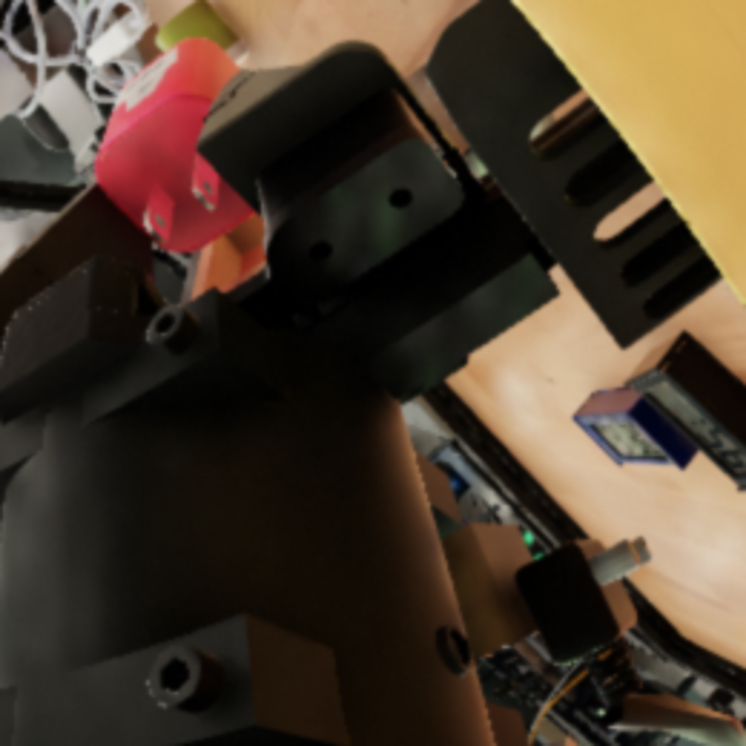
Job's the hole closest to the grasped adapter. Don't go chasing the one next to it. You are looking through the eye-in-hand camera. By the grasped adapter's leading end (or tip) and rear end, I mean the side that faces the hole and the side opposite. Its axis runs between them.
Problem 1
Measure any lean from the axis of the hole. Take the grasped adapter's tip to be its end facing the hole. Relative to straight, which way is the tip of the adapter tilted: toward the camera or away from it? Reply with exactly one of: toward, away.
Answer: away

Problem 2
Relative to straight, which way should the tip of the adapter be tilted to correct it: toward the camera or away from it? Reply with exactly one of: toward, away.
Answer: toward

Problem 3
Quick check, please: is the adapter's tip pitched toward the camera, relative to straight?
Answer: No

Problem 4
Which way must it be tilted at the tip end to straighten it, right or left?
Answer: left

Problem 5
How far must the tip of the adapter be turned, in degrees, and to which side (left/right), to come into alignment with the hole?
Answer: 4 degrees, left

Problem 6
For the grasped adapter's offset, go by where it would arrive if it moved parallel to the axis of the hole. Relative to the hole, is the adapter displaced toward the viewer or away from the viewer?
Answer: Away from the viewer
